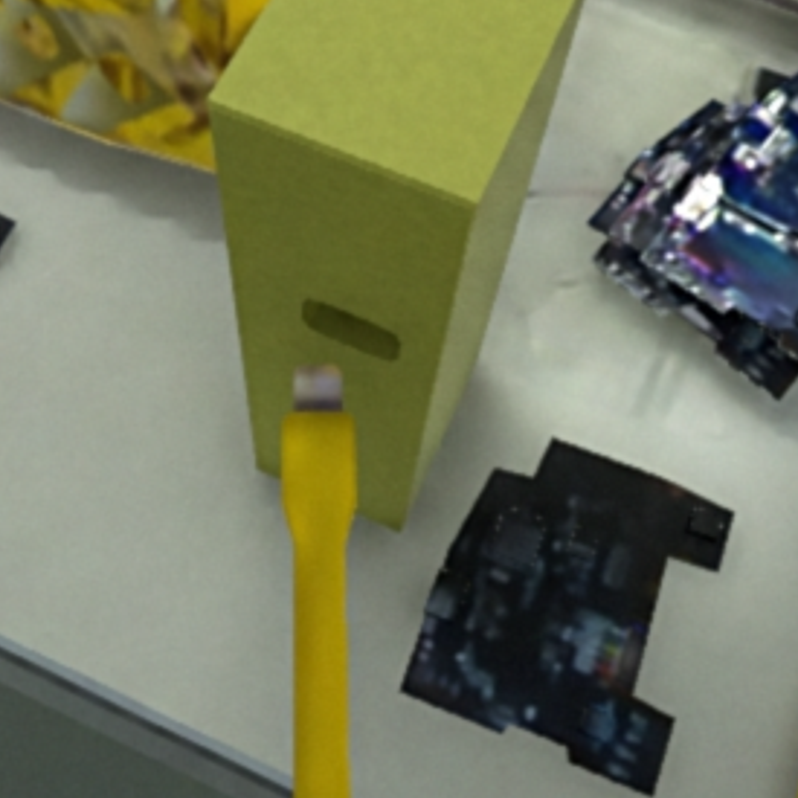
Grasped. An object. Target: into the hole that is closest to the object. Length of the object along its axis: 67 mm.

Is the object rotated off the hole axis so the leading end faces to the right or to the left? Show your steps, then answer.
Leading end at (317, 367)
50 mm back along its center line: (321, 771)
If it were straight, that would be at (133, 730)
The difference has a component of 185.7 px to the right
At about 8.82 px/mm, that's 185.7 / 8.82 = 21.1 mm
Its rear end leans asin(21.1 / 50) = 25° that way, so its leading end points to the left
Final answer: Left
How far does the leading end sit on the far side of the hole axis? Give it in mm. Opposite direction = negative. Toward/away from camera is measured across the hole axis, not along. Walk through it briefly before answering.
Leading end at (317, 367), hole at (350, 330)
Gap along the axis ≈ 10.1 mm
Pushed straight in, it lands at (349, 305)
Its miss has a component of 21.5 px nearer to the camera
Scale that way ≈ 3.03 px/mm
Offset = 21.5 / 3.03 = 7.1 mm
Final answer: -7.1
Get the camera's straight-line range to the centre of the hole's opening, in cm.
16.4 cm
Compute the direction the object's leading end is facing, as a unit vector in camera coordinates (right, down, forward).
[-0.02, -0.89, 0.45]
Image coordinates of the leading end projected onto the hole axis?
(320, 390)
